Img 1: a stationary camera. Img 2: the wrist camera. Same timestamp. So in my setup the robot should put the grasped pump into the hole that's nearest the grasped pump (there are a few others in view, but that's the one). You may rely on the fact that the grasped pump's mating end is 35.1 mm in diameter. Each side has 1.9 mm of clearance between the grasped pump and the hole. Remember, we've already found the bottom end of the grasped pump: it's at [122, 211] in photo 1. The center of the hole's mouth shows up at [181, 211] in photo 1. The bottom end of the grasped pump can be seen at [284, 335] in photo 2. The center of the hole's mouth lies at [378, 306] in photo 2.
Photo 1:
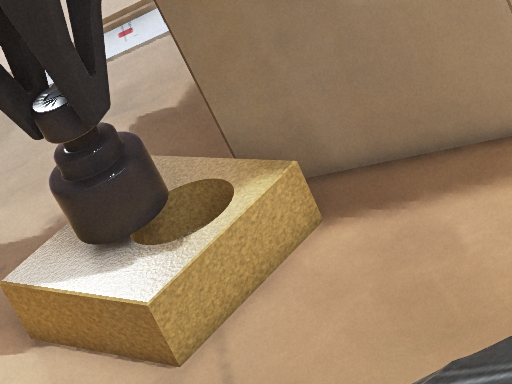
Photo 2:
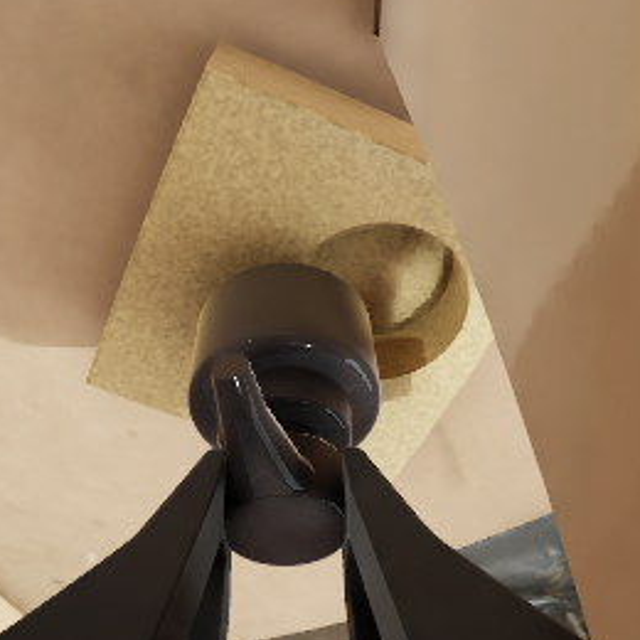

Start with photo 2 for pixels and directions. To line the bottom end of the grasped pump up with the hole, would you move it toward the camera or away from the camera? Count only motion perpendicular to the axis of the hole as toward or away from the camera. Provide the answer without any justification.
Toward
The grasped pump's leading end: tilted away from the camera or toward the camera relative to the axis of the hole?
Toward
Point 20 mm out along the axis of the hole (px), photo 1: [157, 162]
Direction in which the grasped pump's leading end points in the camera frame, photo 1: [0.38, 0.78, 0.49]
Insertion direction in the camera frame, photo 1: [0.38, 0.82, 0.43]
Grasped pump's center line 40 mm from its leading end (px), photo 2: [285, 488]
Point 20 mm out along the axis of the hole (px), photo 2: [388, 363]
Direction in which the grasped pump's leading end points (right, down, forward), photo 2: [-0.02, -0.49, 0.87]
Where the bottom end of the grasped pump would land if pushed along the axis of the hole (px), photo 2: [284, 318]
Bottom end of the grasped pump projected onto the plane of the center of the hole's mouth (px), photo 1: [129, 226]
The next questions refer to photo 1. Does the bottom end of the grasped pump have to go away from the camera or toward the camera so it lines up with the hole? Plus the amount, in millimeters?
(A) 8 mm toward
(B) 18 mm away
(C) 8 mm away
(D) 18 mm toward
A
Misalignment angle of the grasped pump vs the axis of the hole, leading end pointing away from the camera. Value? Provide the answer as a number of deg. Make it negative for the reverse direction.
4
